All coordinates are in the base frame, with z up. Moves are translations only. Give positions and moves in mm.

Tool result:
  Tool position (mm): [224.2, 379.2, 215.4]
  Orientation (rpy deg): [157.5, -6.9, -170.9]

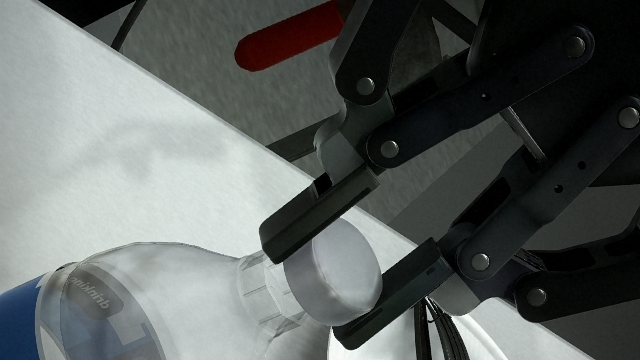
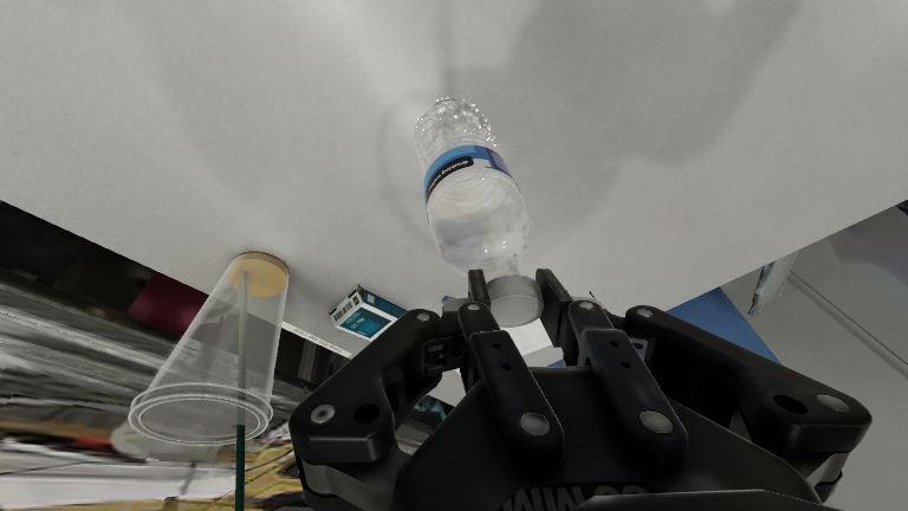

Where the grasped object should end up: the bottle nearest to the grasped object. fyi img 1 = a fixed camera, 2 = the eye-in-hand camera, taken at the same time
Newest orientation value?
[157.5, -6.9, -170.9]

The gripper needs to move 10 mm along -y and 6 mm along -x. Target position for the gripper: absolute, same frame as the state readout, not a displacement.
[218.2, 369.2, 215.4]
